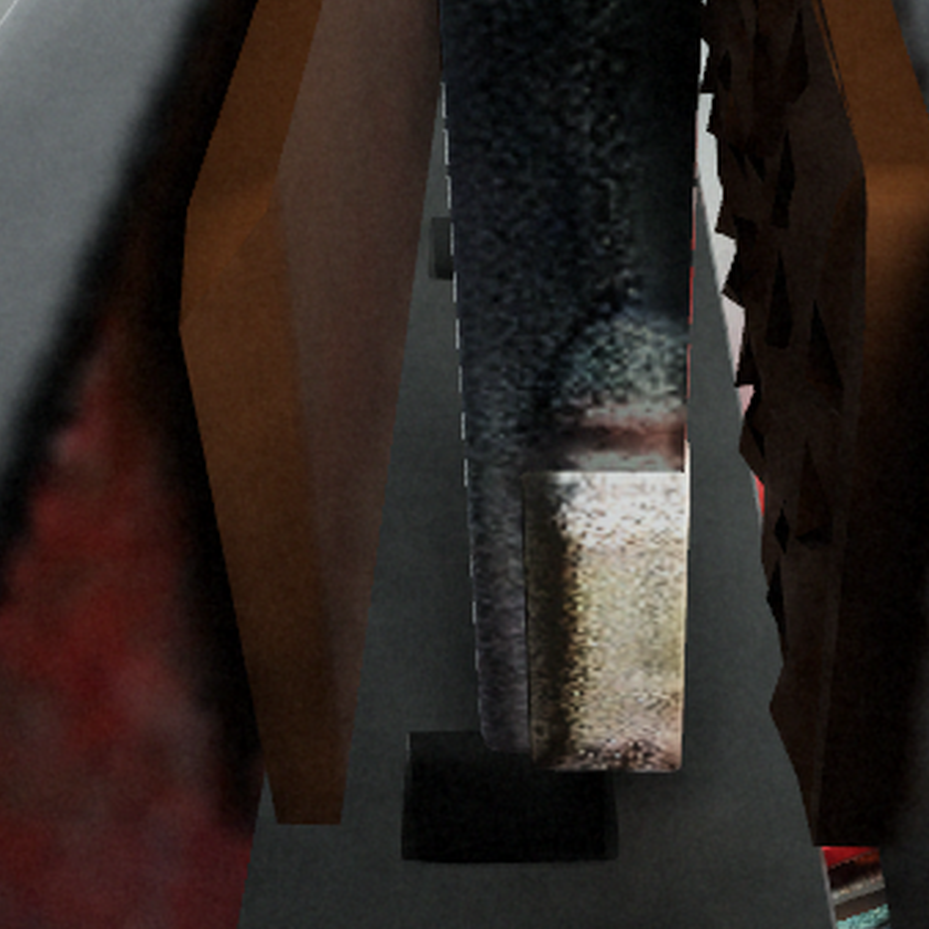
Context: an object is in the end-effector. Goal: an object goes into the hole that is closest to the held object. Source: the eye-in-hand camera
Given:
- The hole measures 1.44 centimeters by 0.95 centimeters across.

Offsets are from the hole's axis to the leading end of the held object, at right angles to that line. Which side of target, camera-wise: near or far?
Far.
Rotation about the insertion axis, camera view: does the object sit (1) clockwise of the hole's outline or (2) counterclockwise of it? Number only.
1
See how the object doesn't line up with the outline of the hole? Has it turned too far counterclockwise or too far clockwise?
clockwise
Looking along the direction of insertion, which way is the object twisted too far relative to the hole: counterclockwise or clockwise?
clockwise
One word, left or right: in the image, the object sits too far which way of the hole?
right
